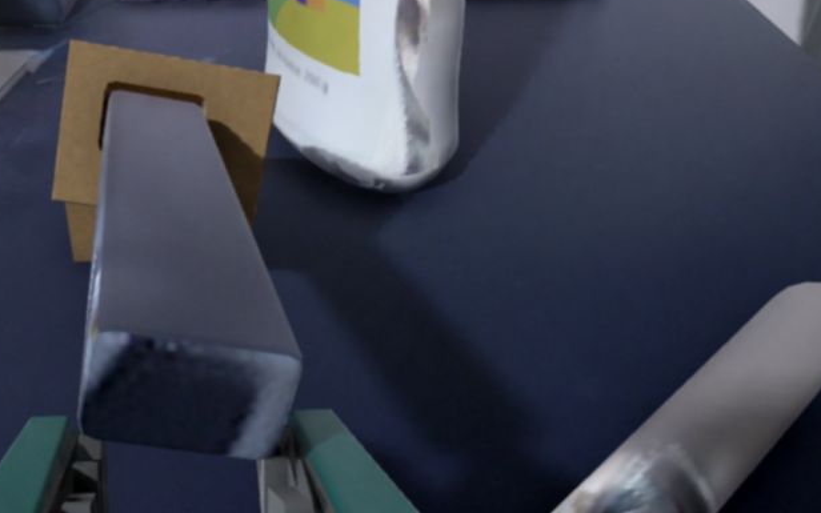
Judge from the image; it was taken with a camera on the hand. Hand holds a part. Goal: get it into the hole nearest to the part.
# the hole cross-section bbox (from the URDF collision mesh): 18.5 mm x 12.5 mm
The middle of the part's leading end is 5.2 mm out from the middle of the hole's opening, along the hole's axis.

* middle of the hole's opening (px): (152, 124)
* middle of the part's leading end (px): (151, 125)
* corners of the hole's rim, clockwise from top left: (105, 79), (208, 96), (197, 168), (96, 152)
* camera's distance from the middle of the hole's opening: 15.0 cm
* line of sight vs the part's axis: 12.5 deg
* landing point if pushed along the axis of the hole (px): (150, 125)
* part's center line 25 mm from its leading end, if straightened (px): (162, 121)
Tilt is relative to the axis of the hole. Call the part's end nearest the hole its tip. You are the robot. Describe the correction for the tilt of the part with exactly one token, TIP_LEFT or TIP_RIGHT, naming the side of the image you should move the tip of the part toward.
TIP_LEFT
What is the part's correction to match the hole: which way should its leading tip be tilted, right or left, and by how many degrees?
Left, 1.5 degrees
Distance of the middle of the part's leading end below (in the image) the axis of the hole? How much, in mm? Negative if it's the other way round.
0.2
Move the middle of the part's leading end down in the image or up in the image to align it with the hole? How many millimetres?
0.2 mm up
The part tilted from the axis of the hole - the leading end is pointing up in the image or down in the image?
up
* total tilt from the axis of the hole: 13.6 deg
